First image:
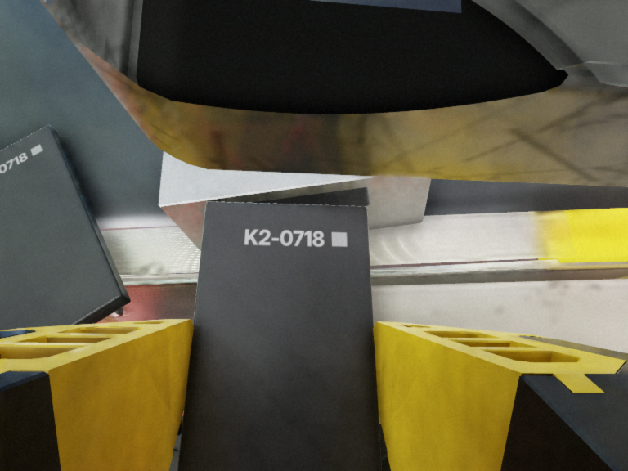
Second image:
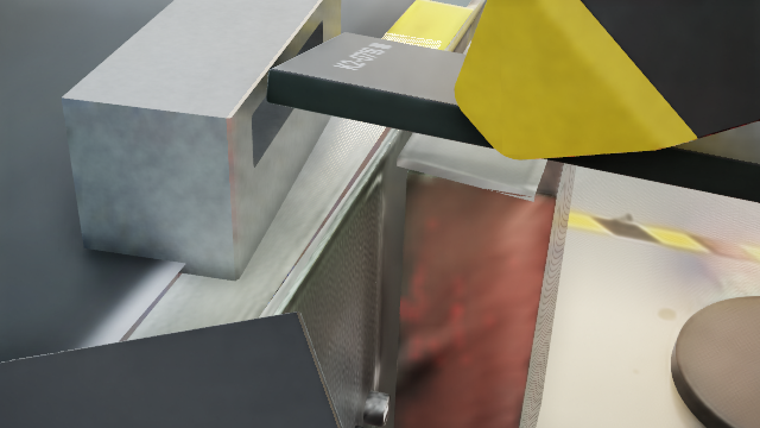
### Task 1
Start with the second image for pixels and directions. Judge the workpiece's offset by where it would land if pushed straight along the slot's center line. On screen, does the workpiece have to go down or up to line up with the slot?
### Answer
Down
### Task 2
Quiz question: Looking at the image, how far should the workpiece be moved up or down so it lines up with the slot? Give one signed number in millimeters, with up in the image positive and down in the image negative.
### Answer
-4.9 mm
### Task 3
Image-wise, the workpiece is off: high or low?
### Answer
High
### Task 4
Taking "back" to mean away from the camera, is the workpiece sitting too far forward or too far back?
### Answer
too far forward
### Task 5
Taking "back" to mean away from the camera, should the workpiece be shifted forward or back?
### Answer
back
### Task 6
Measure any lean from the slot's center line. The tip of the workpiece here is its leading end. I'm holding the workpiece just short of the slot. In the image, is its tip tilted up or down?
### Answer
Up
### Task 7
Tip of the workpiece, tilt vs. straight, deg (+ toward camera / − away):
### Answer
-3°
